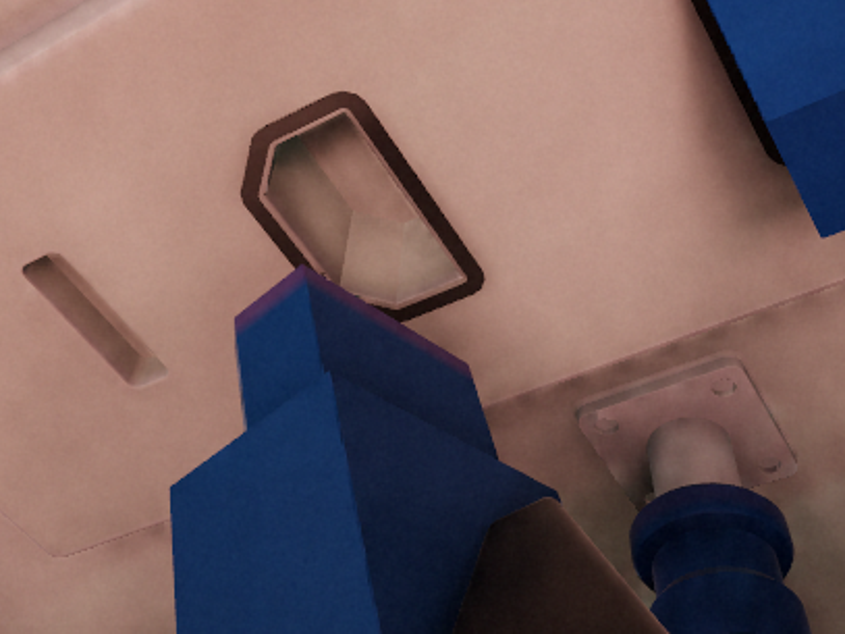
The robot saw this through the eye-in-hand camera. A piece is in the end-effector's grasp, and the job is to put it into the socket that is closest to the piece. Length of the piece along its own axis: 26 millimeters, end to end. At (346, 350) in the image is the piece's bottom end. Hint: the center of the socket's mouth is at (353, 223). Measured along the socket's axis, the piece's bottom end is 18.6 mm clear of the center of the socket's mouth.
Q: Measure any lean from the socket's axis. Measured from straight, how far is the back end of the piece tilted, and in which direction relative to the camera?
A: 6°, away from the camera
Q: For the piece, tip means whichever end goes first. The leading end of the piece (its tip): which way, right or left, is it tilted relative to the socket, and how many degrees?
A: Left, 17°
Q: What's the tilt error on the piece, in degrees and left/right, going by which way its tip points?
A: 17° left
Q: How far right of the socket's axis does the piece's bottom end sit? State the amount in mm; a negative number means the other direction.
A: 1.0
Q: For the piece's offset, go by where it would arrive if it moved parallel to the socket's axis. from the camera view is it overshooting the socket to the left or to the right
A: to the right
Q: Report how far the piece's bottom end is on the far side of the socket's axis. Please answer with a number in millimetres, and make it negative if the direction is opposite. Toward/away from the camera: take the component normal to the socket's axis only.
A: -4.0
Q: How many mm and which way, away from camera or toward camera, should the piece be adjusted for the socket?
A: 4.0 mm away from the camera.
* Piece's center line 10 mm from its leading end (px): (375, 486)
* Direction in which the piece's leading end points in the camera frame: [-0.19, -0.63, 0.75]
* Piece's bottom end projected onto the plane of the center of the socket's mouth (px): (371, 186)
